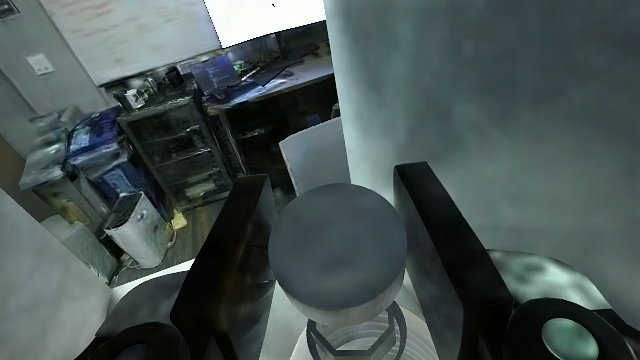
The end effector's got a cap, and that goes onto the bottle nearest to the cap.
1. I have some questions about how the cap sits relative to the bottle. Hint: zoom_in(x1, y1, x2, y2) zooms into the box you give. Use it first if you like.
zoom_in(200, 110, 450, 360)
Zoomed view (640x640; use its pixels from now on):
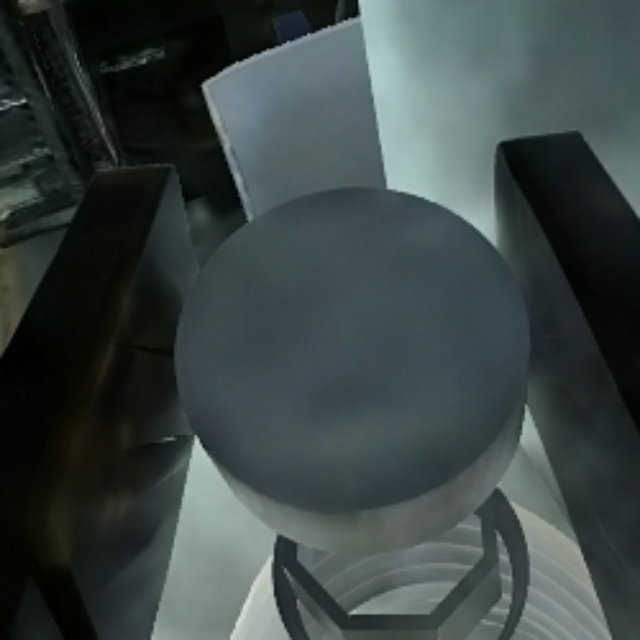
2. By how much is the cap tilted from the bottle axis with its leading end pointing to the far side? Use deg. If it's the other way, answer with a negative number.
12
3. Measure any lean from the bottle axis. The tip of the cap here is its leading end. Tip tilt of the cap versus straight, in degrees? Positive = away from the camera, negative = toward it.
+12°
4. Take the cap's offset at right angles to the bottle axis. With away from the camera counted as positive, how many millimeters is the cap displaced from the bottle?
2 mm
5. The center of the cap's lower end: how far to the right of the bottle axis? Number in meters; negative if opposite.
0.000
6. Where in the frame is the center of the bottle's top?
(387, 520)
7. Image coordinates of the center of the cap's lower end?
(360, 386)
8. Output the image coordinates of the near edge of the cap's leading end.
(401, 551)
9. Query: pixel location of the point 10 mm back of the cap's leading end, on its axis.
(348, 333)
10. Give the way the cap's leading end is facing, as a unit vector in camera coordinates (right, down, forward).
[0.15, 0.60, 0.78]
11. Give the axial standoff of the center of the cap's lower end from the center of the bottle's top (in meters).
0.020 m
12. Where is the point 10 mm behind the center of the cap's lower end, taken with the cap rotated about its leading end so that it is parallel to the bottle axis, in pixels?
(343, 312)
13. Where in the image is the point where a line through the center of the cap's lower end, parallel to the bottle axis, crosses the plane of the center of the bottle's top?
(388, 500)
